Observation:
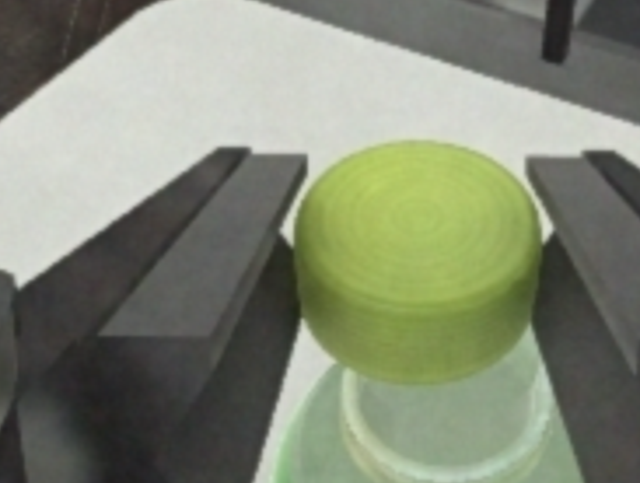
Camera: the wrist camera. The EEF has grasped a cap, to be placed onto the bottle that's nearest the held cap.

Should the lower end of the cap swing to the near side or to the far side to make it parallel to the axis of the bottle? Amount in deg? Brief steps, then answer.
Lower end at (417, 287)
10 mm back along its center line: (417, 233)
If it were straight, that would be at (417, 235)
The difference has a component of 1.7 px to the far side
At about 6.16 px/mm, that's 1.7 / 6.16 = 0.3 mm
Its tail end leans asin(0.3 / 10) = 2° that way, so its lower end points to the near side
So: 2 degrees to the far side
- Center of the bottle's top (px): (448, 340)
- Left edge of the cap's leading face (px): (299, 284)
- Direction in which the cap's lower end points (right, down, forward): [0.00, 0.68, 0.73]
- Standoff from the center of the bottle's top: 8.8 mm
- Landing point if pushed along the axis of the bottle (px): (417, 327)
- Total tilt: 2 degrees
